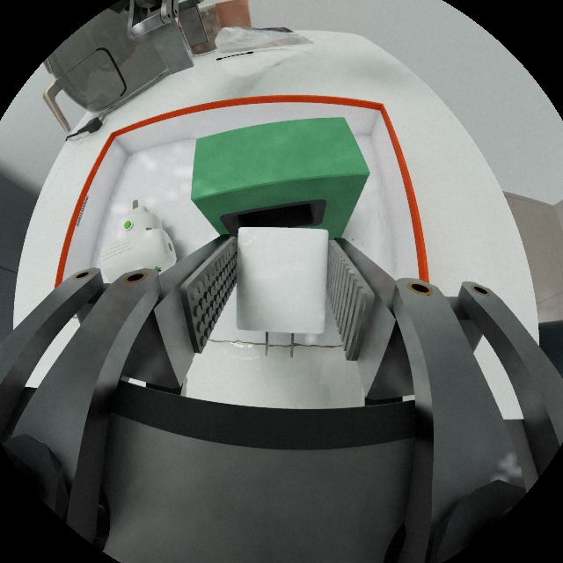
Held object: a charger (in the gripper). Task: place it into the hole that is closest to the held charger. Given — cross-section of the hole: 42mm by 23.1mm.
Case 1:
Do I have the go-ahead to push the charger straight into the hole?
Not yet. Tilt the charger's back end 10° to the right and 15° toward the viewer, pivoting on its leading end. Move the charger 3.7 mm to the left and 3.3 mm away from the viewer. Then push it straight in.
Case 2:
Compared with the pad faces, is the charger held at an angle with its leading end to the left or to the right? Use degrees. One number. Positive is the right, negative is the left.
0
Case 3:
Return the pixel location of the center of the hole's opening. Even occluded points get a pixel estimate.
[274, 219]
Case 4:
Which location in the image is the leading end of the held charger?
[284, 231]
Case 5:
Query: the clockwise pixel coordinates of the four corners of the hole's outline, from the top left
[229, 216], [316, 202], [313, 224], [240, 235]
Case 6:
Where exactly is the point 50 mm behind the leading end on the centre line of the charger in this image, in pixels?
[280, 332]
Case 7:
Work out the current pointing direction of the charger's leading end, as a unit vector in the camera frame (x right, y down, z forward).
[0.04, -1.00, -0.06]
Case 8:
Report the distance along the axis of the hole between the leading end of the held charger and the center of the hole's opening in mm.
8.7 mm
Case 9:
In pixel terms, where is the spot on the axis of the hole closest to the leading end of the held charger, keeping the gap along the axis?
[276, 235]
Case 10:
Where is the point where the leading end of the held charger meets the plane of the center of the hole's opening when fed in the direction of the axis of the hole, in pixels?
[281, 215]
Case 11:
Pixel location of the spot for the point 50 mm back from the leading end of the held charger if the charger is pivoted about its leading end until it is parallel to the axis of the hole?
[299, 335]
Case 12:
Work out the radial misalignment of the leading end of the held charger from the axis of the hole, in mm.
5.0 mm
